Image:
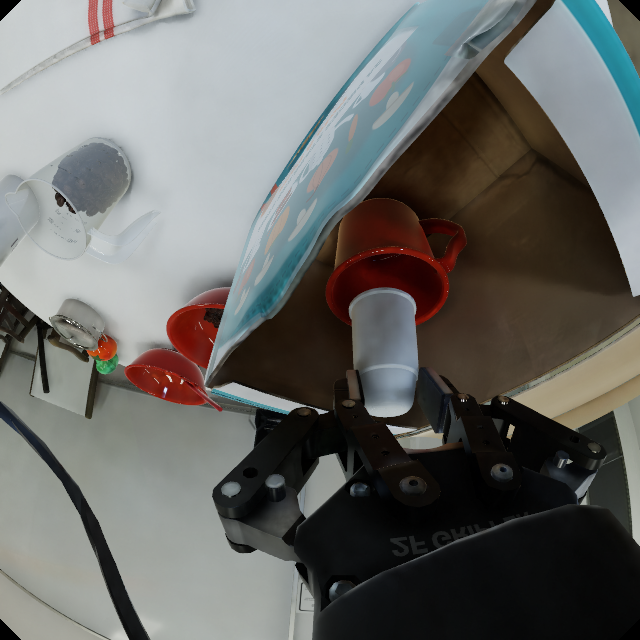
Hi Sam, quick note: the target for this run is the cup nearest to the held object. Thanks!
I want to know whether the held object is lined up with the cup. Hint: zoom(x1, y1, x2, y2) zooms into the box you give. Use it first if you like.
zoom(230, 180, 500, 450)
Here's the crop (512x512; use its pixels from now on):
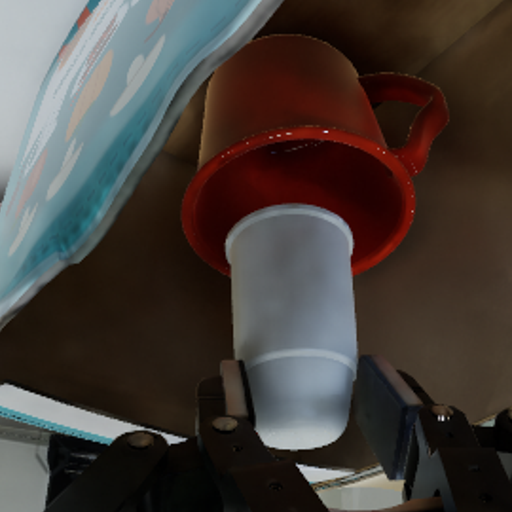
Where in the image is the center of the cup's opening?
(300, 222)
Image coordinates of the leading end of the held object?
(289, 243)
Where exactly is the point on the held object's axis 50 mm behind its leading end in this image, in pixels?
(296, 372)
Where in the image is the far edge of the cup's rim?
(304, 284)
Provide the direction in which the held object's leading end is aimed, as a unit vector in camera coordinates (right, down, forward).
[0.07, -0.82, 0.58]
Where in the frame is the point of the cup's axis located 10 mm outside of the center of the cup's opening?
(302, 243)
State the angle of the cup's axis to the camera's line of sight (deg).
49°
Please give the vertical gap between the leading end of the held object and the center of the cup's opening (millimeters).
14.3 mm
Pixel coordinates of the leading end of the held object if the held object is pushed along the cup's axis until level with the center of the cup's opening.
(286, 213)
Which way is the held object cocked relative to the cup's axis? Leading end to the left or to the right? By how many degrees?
right, 1°
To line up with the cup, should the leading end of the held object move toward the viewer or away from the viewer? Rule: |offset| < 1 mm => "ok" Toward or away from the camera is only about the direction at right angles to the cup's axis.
away
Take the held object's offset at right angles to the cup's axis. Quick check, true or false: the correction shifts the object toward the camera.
False
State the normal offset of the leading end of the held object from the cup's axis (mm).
7.7 mm
